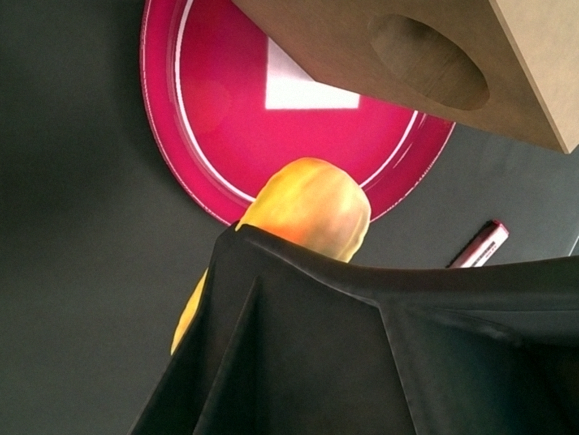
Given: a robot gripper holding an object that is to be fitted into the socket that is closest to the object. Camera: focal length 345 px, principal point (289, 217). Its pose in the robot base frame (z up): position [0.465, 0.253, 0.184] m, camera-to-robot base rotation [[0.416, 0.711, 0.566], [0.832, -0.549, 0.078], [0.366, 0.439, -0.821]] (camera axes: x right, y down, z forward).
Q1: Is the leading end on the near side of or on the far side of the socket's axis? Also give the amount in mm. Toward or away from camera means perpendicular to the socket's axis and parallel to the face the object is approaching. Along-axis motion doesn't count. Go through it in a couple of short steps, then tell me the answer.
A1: Leading end at (345, 171), socket at (424, 66)
Gap along the axis ≈ 34.1 mm
Pushed straight in, it lands at (419, 73)
Its miss has a component of 8.5 px to the far side
Scale that way ≈ 1.49 px/mm
Offset = 8.5 / 1.49 = 5.7 mm
=> Far side, 5.7 mm

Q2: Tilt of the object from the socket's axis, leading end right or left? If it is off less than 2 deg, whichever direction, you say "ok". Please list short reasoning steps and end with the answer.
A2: Leading end at (345, 171)
20 mm back along its center line: (304, 224)
If it were straight, that would be at (304, 224)
The difference has a component of 0.1 px left
At about 3.27 px/mm, that's 0.1 / 3.27 = 0.0 mm
Its tail end leans asin(0.0 / 20) = 0° that way
=> ok

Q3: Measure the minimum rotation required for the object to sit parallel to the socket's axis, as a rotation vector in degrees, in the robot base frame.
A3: [0, 0, 0]

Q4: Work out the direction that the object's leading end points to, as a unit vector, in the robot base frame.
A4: [-0.40, 0.92, 0.00]

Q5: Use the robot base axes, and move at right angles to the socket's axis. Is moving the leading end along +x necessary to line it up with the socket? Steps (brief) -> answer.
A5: Move right ≈ -0.3 mm, along [0.74, 0.32, 0.59]
Move to the far side ≈ -5.7 mm, along [0.54, 0.24, -0.80]
x: -0.3 × 0.74 + -5.7 × 0.54 = -3.3 mm
=> No

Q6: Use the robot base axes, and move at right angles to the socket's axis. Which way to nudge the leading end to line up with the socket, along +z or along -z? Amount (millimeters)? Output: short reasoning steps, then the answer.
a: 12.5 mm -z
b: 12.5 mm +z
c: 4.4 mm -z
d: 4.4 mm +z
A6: Move right ≈ -0.3 mm, along [0.74, 0.32, 0.59]
Move to the far side ≈ -5.7 mm, along [0.54, 0.24, -0.80]
z: -0.3 × 0.59 + -5.7 × -0.8 = 4.4 mm
=> d

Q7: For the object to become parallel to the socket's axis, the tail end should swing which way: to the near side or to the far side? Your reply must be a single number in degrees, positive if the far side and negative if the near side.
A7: 0

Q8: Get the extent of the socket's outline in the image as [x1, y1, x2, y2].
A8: [367, 13, 489, 110]

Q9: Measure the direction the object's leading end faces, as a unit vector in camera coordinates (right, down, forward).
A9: [0.60, -0.79, -0.16]

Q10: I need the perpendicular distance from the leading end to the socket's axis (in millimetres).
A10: 5.7 mm
